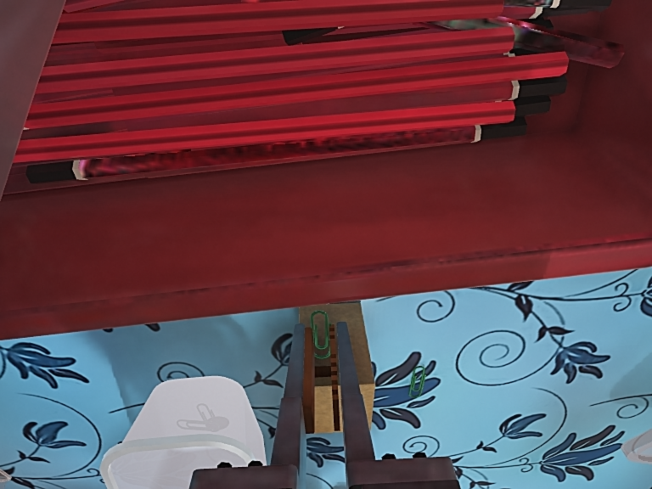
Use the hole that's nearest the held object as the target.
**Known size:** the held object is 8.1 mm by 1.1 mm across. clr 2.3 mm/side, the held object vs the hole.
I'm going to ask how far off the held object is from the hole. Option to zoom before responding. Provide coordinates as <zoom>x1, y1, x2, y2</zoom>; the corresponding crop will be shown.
<zoom>260, 310, 370, 420</zoom>
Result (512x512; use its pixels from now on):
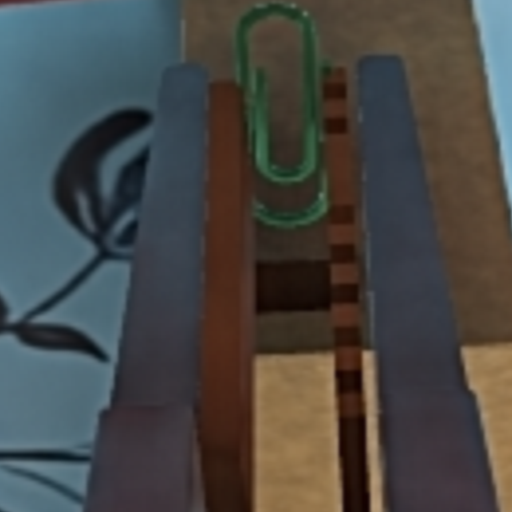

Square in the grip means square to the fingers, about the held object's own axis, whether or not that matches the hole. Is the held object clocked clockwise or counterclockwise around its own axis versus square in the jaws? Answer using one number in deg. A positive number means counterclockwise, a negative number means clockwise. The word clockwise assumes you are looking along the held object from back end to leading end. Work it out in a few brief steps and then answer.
Across its leading end, its midline runs from [255, 224] to [320, 224]
Square in the fingers, that would run from [255, 225] to [320, 223]
So it's rolled about 1° clockwise
Answer: -1

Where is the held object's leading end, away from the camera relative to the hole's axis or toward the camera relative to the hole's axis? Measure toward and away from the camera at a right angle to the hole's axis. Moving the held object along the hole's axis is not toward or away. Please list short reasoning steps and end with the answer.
Leading end at [287, 224], hole at [292, 286]
Gap along the axis ≈ 6.3 mm
Pushed straight in, it lands at [288, 269]
Its miss has a component of 16.4 px away from the camera
Scale that way ≈ 8.74 px/mm
Offset = 16.4 / 8.74 = 1.9 mm
Answer: Away

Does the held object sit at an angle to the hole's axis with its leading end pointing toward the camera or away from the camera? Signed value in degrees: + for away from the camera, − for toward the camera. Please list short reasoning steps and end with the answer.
If it were straight, the held object would be seen about 40° from end-on
It's seen about 37° from end-on
Its back end leans 40 - 37 = 3° toward the camera, so its leading end points away from the camera
Answer: 3
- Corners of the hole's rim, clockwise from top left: [223, 264], [359, 258], [364, 308], [224, 314]
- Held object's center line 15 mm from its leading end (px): [285, 117]
